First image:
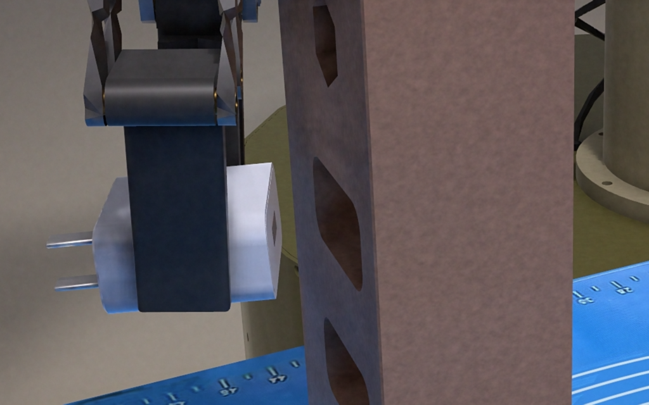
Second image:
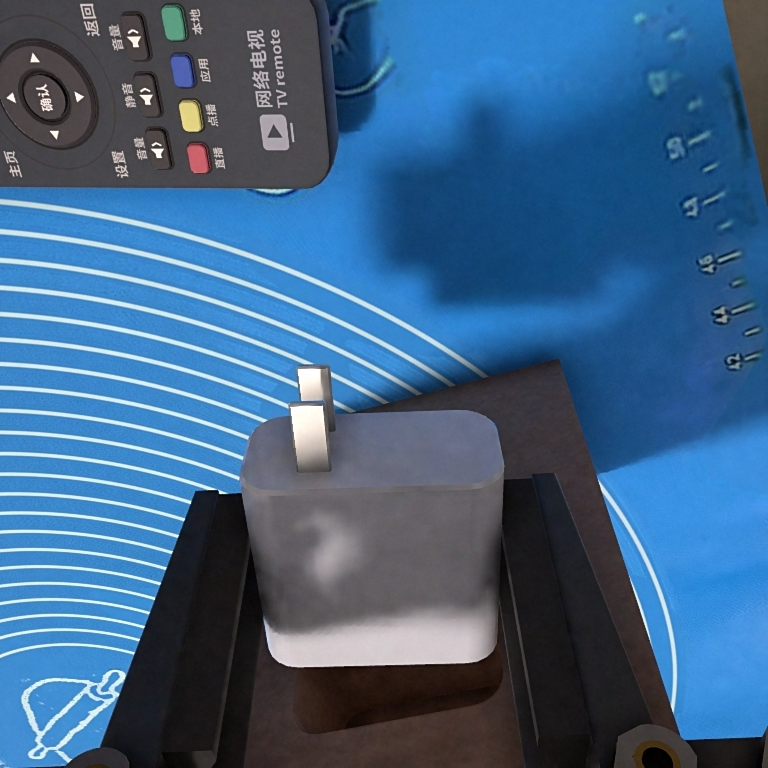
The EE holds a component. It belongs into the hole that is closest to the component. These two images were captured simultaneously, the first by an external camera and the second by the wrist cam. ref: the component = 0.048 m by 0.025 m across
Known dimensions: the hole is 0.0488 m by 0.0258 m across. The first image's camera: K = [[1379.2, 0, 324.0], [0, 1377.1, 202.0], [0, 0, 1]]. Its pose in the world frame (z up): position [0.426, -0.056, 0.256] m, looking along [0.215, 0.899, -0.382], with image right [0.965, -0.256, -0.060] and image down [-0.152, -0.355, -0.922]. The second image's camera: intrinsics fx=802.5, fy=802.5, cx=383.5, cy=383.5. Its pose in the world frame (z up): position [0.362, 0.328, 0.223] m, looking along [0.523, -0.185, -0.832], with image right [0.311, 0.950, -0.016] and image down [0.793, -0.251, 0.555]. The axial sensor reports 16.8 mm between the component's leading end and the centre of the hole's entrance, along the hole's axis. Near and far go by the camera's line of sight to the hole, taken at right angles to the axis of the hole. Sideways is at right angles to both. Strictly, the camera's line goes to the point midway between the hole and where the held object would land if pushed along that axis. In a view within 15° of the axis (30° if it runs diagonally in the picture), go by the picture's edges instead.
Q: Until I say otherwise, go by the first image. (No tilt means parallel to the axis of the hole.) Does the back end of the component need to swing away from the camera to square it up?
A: No
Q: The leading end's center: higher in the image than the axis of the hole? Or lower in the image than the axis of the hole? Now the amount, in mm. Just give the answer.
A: 0.9 mm higher
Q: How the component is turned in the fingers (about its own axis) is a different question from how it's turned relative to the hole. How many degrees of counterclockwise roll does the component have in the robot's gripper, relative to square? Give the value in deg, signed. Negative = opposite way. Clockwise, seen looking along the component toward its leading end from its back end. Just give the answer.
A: -1
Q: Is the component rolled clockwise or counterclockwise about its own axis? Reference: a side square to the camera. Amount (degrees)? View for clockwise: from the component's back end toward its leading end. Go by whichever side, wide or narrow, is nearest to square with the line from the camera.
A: 23° clockwise
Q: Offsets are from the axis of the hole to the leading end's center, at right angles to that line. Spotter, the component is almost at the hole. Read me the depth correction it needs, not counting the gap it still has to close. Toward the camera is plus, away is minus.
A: +2.4 mm
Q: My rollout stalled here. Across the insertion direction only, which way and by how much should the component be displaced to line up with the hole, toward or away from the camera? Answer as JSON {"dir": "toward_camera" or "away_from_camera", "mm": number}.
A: {"dir": "toward_camera", "mm": 2.4}
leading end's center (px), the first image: (274, 228)
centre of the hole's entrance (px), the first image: (336, 221)
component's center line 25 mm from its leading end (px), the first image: (184, 236)
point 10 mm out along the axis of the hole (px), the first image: (301, 227)
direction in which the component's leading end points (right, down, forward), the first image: [0.99, -0.09, -0.05]
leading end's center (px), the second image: (382, 618)
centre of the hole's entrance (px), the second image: (395, 668)
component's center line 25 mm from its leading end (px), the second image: (376, 530)
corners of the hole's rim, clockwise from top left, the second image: (300, 642), (494, 602), (506, 699), (289, 739)
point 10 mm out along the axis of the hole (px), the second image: (381, 641)
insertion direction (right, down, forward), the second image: [0.31, 0.79, 0.52]
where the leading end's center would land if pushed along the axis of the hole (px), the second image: (405, 666)
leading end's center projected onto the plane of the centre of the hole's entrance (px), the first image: (334, 218)
